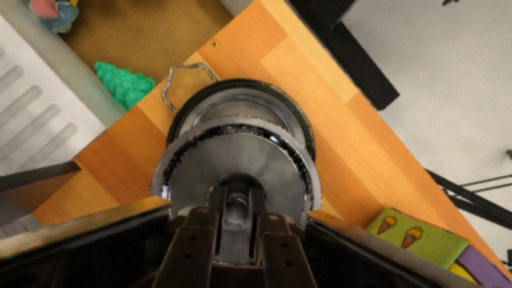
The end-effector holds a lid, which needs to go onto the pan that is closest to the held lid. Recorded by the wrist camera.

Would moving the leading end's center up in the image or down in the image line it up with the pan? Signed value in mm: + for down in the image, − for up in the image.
-26
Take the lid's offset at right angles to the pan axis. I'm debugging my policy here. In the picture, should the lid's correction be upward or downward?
Upward
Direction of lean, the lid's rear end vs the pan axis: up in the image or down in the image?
Down
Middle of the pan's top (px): [242, 154]
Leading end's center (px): [237, 199]
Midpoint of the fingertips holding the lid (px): [237, 202]
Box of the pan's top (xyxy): [164, 77, 316, 228]
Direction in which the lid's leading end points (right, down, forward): [-0.06, -0.14, 0.99]
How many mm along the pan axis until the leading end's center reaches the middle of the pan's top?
Hard to tell from nearly end-on: probably 9 to 29 mm. A side view would help.
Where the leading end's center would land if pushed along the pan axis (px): [237, 192]
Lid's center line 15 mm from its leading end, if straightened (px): [237, 206]
